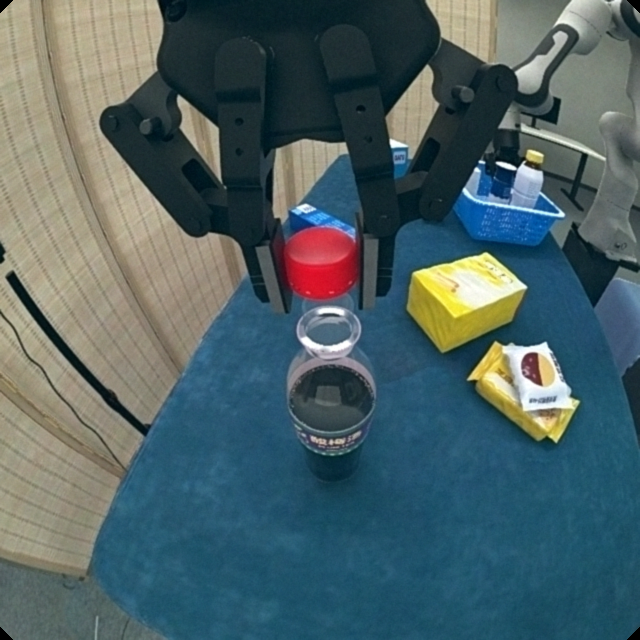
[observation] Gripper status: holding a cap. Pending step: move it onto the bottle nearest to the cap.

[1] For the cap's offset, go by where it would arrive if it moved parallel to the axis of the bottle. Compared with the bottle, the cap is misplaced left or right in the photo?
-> Left

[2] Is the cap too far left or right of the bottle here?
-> left

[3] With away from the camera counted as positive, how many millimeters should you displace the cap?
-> -1.6 mm

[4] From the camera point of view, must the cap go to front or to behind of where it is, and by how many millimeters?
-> To front, 1.6 mm

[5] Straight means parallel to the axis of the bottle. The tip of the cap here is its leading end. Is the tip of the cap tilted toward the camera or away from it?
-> away

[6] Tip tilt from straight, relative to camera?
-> 4° away from the camera.

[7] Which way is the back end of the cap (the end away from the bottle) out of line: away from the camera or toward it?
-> Toward it
